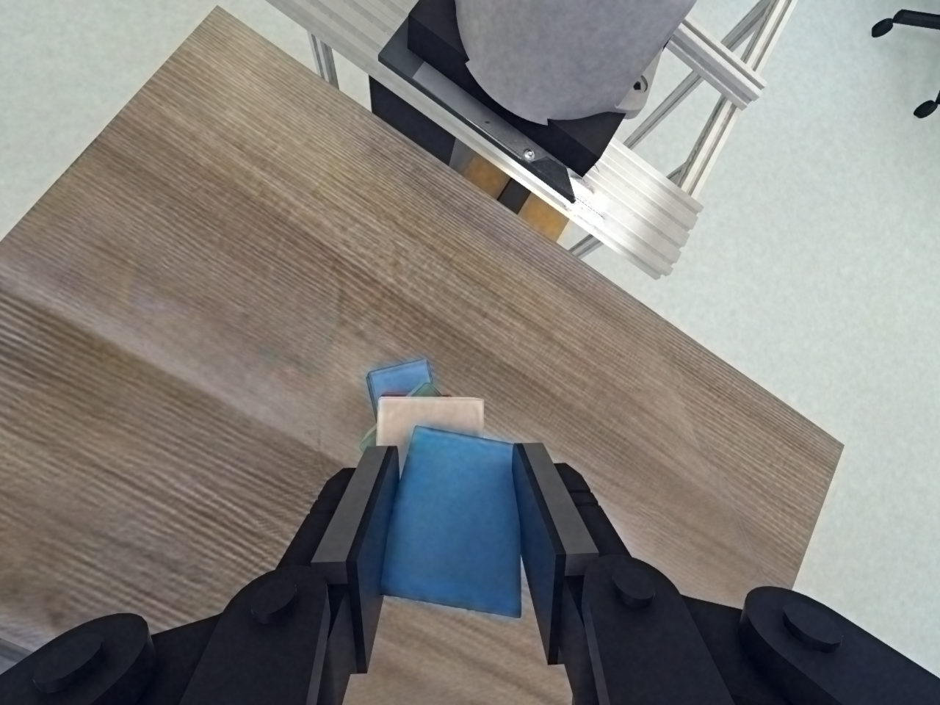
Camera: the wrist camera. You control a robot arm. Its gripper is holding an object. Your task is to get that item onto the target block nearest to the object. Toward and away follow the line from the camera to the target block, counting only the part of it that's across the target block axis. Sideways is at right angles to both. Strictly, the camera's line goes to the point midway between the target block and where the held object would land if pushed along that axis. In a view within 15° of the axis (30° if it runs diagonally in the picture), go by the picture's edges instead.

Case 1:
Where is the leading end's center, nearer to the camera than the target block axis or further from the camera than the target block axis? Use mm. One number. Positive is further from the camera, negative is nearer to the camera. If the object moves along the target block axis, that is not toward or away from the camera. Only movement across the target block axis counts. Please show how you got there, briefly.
Leading end at [458, 486], target block at [431, 449]
Gap along the axis ≈ 4.1 mm
Pushed straight on, it lands at [455, 482]
Its miss has a component of 40.3 px further from the camera
Scale that way ≈ 3.49 px/mm
Offset = 40.3 / 3.49 = 11.5 mm
=> 11.5
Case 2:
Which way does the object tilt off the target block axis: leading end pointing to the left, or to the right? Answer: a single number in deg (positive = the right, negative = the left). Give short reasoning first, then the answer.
Leading end at [458, 486]
20 mm back along its center line: [459, 513]
If it were straight, that would be at [473, 512]
The difference has a component of 13.3 px to the left
At about 4.7 px/mm, that's 13.3 / 4.7 = 2.8 mm
Its tail end leans asin(2.8 / 20) = 8° that way, so its leading end points to the right
=> 8
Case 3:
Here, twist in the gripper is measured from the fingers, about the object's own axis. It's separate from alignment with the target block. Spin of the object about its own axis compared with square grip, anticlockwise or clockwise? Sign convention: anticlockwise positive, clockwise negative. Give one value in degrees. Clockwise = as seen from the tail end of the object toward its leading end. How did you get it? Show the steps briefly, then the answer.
Across its leading end, its midline runs from [404, 476] to [510, 496]
Square in the fingers, that would run from [403, 487] to [511, 484]
So it's rolled about 12° clockwise
=> -12
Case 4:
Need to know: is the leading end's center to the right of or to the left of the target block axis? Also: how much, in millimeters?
1.4 mm right
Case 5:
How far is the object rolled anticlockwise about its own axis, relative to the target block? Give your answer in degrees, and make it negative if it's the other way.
-10
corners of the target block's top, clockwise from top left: [377, 397], [484, 398], [483, 500], [373, 505]
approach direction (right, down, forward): [-0.20, 0.08, 0.98]
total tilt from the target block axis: 9°
